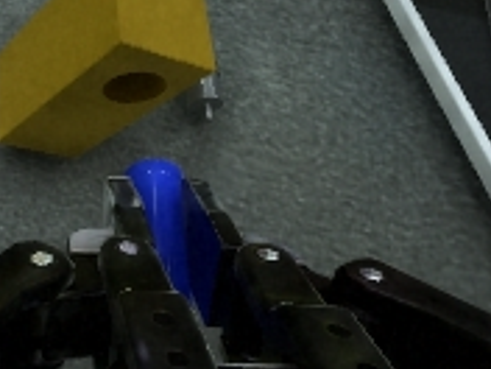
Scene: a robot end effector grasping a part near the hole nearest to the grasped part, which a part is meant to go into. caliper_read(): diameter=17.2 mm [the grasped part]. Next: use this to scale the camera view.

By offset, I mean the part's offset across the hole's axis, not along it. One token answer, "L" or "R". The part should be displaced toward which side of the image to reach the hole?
L

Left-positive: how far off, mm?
-3 mm

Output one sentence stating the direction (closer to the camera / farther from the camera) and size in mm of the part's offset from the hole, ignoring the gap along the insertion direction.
The part is 7 mm farther from the camera.

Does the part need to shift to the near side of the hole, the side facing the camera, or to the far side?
near

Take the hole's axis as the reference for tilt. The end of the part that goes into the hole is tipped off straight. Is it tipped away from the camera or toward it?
away

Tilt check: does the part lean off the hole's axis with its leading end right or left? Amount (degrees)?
2.0° right
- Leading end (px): (152, 173)
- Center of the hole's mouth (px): (134, 88)
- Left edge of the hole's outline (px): (102, 92)
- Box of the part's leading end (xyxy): [122, 157, 182, 187]
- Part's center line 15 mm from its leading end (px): (155, 219)
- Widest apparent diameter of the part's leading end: 60 px
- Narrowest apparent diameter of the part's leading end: 29 px
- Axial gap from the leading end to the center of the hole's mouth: 25 mm
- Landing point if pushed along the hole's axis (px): (144, 98)
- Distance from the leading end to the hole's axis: 8 mm
